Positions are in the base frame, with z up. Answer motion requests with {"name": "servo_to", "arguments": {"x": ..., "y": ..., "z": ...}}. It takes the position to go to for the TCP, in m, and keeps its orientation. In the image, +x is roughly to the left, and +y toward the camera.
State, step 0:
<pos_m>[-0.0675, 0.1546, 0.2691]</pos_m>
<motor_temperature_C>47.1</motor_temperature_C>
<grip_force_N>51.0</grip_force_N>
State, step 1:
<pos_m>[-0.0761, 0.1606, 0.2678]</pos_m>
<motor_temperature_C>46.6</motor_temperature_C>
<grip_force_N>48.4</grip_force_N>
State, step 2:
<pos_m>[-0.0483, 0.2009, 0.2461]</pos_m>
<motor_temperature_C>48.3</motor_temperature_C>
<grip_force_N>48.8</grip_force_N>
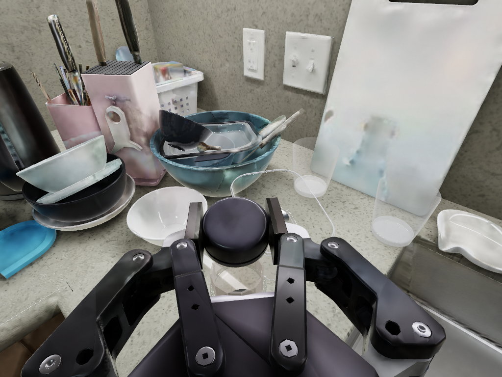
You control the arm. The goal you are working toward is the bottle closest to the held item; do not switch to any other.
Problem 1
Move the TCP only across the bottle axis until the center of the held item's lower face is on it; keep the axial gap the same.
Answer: {"name": "servo_to", "arguments": {"x": -0.0488, "y": 0.2071, "z": 0.2461}}

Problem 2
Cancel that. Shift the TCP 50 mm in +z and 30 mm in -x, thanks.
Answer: {"name": "servo_to", "arguments": {"x": -0.0783, "y": 0.2009, "z": 0.2961}}
